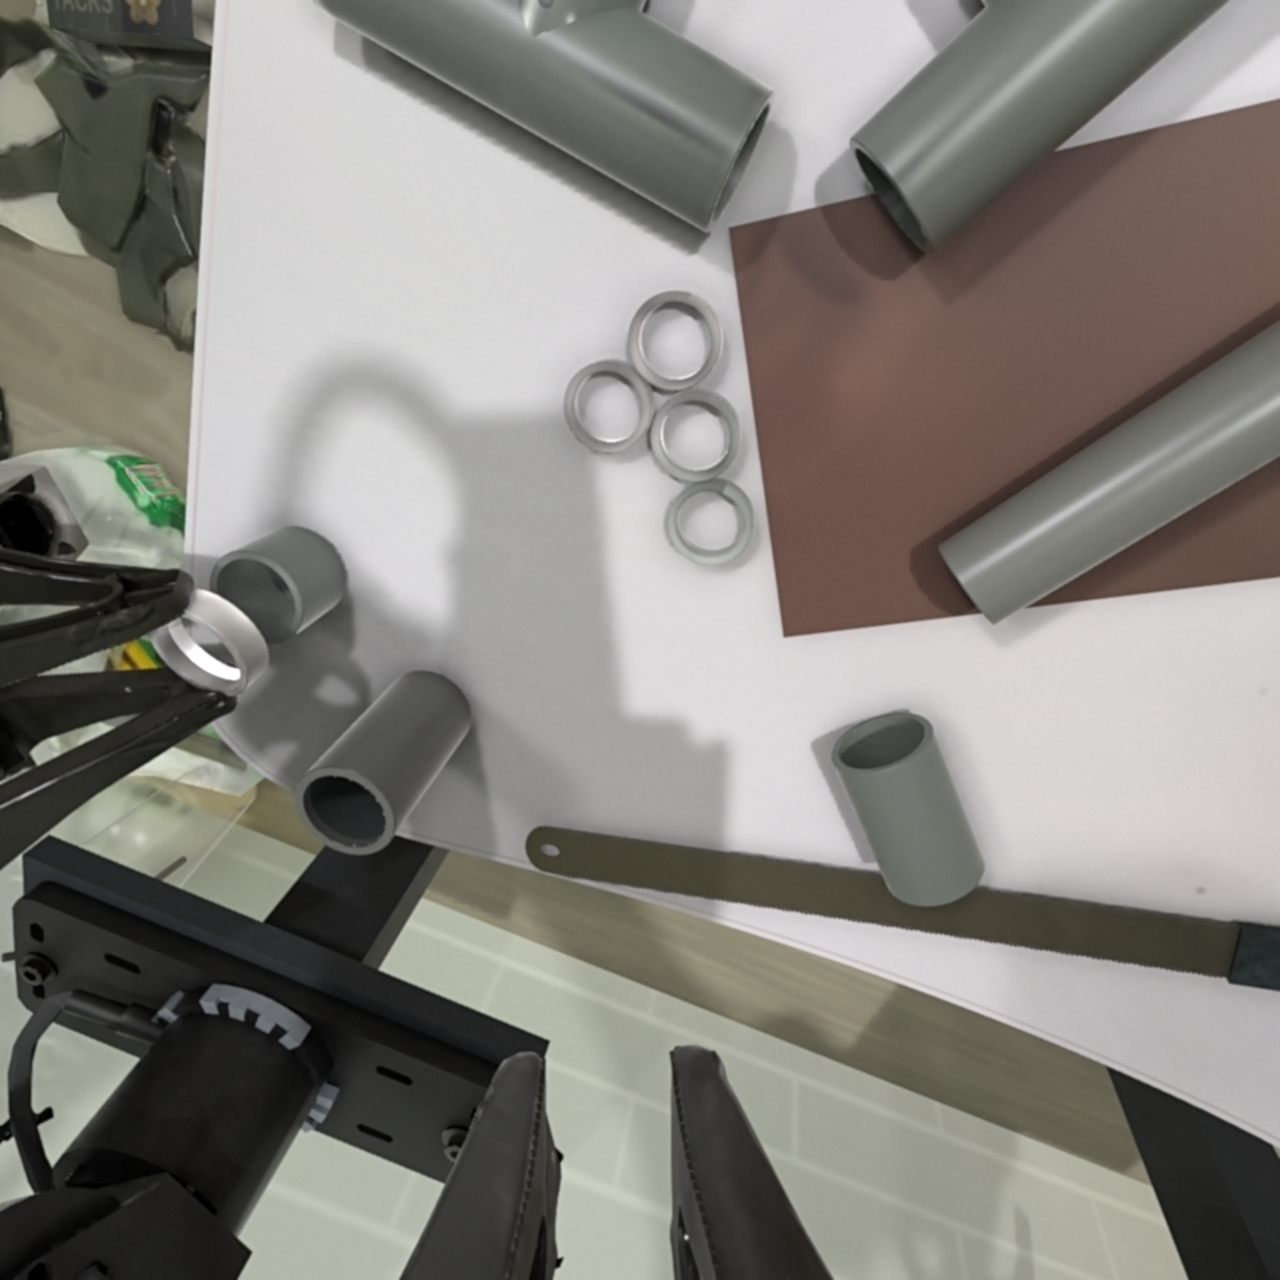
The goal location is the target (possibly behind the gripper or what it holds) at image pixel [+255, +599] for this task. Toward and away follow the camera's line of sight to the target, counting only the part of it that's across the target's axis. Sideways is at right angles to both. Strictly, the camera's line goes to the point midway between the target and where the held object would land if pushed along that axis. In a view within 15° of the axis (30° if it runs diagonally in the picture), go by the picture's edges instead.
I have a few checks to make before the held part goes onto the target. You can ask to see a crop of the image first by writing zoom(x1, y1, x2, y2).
zoom(90, 490, 360, 760)
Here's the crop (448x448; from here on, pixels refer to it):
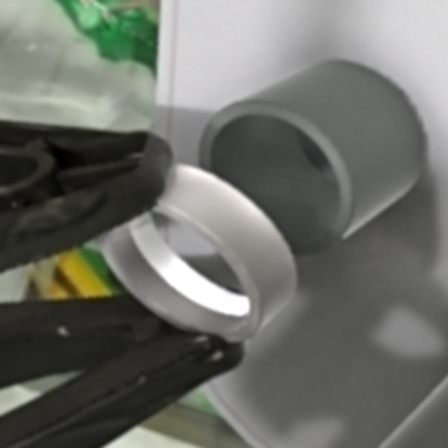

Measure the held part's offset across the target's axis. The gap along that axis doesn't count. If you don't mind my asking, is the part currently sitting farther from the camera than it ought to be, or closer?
closer

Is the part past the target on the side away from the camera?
No

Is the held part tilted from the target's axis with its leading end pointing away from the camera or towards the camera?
towards

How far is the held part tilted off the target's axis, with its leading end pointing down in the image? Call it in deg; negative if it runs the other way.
-7

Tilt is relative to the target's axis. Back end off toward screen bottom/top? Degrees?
Toward screen bottom, 7°
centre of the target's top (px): (274, 180)
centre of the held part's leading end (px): (217, 237)
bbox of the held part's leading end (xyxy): [135, 161, 298, 308]
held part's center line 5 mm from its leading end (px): (192, 259)
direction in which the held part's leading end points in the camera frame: [0.31, -0.61, 0.73]
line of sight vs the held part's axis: 59 degrees
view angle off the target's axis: 42 degrees
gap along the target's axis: 1.7 cm
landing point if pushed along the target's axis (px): (289, 191)
